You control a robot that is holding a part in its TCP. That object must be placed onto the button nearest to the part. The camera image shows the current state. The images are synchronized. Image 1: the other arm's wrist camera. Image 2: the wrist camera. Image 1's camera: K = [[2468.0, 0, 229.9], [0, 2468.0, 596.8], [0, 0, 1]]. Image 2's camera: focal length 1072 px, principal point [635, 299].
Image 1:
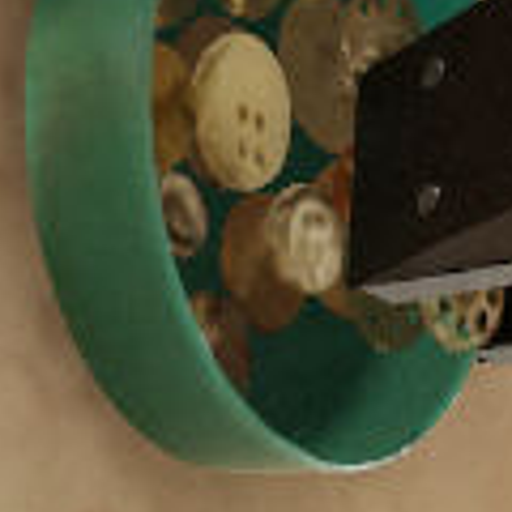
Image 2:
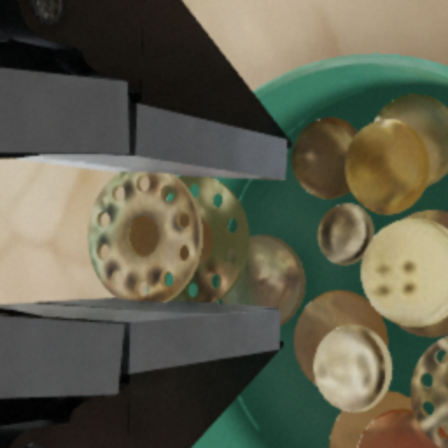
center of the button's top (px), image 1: [214, 361]
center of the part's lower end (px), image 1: [388, 266]
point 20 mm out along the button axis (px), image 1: [345, 350]
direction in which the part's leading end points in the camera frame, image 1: [-0.80, -0.07, 0.59]
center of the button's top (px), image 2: [258, 282]
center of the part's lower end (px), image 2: [195, 240]
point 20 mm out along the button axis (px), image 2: [190, 284]
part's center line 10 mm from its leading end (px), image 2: [149, 238]
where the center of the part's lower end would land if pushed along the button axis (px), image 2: [297, 244]
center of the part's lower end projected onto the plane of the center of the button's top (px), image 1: [188, 286]
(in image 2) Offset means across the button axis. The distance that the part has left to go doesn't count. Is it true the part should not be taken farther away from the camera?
No
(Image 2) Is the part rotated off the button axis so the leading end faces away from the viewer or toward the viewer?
toward
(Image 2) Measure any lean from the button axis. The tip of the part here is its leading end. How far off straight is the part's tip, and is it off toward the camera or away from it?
4°, toward the camera
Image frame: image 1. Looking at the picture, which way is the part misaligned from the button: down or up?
Up
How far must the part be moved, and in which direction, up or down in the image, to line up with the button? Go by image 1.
10 mm down
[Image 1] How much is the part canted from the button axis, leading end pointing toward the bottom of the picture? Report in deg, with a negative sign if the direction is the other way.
-4
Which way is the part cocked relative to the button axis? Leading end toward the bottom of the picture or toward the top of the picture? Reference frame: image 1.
up
